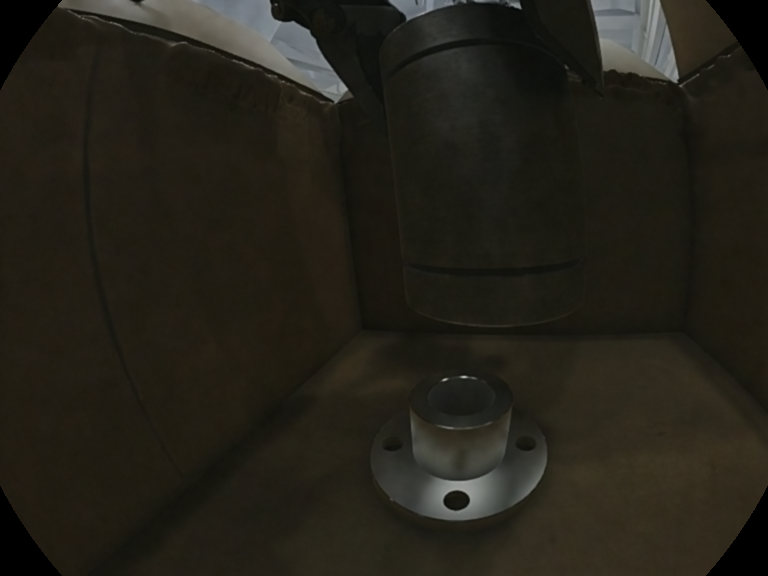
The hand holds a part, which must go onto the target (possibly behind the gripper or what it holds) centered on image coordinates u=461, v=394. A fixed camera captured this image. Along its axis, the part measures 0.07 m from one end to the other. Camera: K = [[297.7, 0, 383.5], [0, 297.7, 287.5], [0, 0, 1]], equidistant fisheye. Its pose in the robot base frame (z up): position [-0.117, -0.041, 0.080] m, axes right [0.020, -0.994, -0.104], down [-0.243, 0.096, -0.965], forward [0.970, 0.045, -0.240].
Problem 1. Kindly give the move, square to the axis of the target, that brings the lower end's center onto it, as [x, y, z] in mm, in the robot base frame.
[-12.3, 13.0, 0.0]
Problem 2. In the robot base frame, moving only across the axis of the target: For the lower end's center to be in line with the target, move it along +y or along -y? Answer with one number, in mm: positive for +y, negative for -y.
+13.0
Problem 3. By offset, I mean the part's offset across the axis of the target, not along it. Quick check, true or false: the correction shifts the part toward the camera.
True
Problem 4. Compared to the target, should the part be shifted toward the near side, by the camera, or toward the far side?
Toward the near side, 15.4 mm.
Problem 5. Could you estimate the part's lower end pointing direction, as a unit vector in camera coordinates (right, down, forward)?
[0.11, 0.96, 0.25]
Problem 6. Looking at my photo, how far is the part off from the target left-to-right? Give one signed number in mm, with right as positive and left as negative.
+9.0 mm
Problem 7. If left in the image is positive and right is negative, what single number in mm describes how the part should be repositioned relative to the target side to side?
+9.0 mm
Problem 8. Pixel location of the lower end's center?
[495, 292]
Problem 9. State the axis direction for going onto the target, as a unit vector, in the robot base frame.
[0.00, 0.00, -1.00]
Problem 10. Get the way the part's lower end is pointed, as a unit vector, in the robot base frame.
[0.01, 0.00, -1.00]
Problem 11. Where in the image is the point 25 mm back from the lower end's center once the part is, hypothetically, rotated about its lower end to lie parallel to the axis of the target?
[491, 203]
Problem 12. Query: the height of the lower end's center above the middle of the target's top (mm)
23.8
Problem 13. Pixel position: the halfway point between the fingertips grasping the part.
[496, 126]
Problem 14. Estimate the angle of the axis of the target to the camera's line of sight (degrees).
55
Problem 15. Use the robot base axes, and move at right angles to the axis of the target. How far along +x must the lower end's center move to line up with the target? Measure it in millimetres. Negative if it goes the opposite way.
-12.3
